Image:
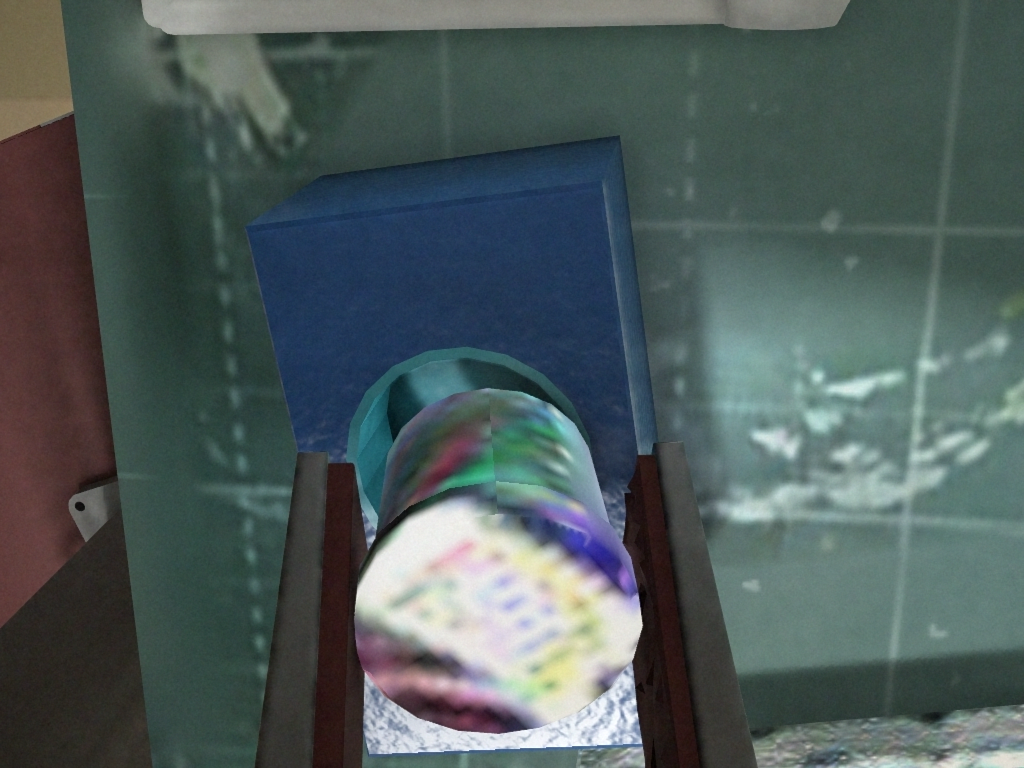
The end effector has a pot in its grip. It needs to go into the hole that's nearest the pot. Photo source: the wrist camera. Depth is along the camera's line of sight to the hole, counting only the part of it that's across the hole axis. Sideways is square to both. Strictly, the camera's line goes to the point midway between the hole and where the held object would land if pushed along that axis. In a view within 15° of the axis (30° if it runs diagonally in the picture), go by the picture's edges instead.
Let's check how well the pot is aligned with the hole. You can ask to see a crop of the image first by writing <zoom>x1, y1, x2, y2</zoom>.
<zoom>300, 228, 840, 768</zoom>
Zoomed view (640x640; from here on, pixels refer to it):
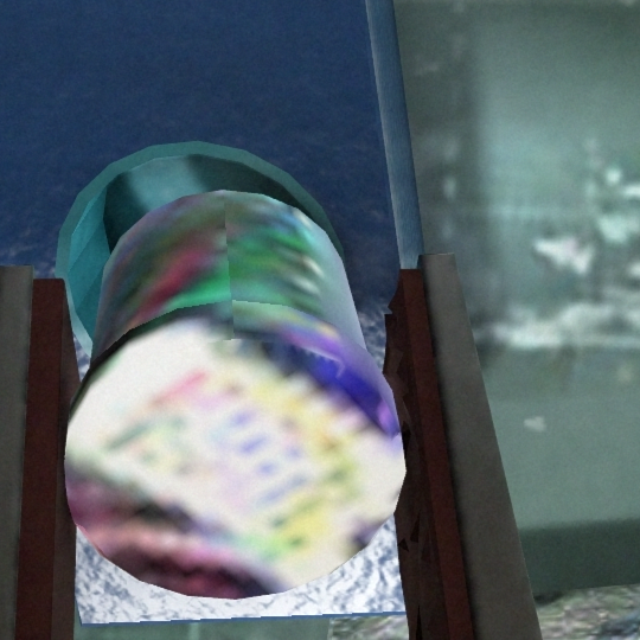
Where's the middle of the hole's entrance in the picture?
(199, 282)
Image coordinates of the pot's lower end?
(223, 295)
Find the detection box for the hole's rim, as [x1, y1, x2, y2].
[67, 153, 336, 402]
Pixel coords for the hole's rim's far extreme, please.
(155, 391)
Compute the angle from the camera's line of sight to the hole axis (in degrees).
27°
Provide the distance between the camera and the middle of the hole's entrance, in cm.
16.9 cm
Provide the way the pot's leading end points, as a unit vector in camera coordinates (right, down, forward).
[-0.05, -0.51, 0.86]
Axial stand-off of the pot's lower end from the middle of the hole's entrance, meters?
0.004 m
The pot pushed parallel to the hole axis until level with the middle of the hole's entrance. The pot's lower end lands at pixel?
(229, 281)
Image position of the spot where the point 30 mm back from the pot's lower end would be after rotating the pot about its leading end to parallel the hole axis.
(171, 429)
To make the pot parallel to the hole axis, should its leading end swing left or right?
Right
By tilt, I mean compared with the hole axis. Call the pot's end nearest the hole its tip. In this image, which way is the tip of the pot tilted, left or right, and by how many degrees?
Left, 14 degrees
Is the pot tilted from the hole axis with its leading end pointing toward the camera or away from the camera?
Toward
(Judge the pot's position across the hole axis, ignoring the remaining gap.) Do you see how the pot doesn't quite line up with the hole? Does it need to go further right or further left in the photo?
It needs to go further left.
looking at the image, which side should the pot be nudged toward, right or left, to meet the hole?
left
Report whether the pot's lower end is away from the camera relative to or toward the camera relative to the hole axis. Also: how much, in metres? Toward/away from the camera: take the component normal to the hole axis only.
Toward, 0.002 m
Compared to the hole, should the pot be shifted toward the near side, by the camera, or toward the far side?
Toward the far side, 2 mm.
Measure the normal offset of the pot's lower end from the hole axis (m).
0.003 m
